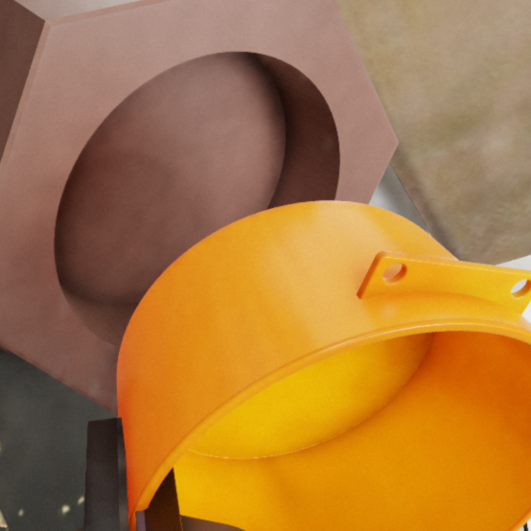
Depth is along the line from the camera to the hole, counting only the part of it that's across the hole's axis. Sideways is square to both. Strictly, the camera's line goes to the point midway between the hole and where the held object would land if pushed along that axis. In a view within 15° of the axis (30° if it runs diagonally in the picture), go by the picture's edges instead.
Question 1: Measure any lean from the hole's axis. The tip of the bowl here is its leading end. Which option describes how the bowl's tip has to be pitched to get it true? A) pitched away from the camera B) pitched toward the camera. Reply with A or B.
B
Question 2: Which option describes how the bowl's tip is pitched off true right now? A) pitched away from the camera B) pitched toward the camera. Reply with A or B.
A
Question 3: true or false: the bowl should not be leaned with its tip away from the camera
true
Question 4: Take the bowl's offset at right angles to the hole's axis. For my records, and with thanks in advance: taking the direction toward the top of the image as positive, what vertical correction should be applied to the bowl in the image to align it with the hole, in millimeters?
+11 mm
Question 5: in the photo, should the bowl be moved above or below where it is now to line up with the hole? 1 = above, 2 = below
1
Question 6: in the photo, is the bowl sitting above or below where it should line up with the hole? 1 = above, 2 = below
2
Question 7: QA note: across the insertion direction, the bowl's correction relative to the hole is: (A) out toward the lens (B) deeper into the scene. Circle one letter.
A
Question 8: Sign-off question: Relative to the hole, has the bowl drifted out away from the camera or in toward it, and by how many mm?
Out away from the camera, 10 mm
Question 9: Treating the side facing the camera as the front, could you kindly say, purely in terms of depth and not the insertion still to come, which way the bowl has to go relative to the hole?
Toward the front
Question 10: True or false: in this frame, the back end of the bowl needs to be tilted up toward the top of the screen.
True
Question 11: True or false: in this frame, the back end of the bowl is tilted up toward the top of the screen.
False
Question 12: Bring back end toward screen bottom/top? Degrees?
Toward screen top, 15.1°
